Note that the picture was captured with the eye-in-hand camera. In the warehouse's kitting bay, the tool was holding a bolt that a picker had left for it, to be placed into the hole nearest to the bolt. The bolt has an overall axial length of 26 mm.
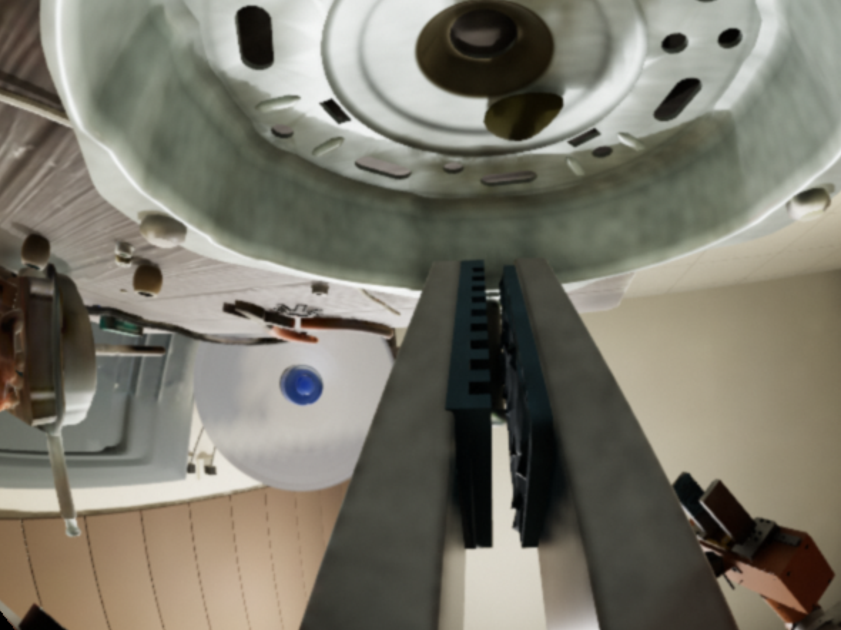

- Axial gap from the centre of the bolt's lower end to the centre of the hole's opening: 2 mm
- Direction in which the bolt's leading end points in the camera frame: [-0.02, -0.86, 0.50]
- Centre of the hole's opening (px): [491, 294]
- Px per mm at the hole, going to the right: 4.6
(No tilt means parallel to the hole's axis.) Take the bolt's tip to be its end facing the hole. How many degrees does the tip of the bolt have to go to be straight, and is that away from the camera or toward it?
12°, toward the camera
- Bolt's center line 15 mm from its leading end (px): [492, 369]
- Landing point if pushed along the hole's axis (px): [489, 290]
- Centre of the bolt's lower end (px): [489, 300]
